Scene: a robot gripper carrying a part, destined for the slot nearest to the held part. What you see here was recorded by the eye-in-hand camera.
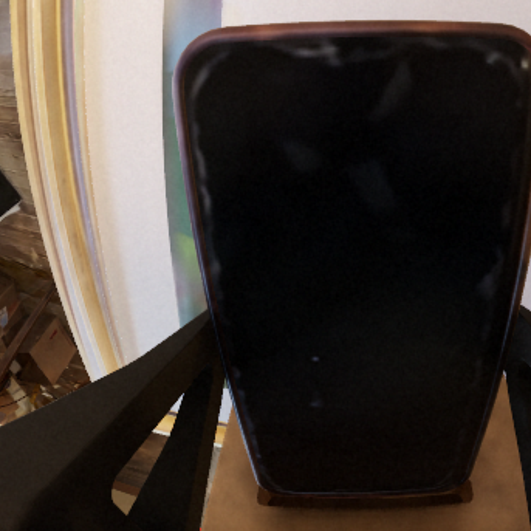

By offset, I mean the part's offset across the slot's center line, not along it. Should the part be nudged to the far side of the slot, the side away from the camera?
No
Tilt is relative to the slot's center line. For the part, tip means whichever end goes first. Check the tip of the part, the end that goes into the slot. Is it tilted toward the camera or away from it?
Toward the camera
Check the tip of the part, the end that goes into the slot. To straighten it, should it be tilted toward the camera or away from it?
Away from it
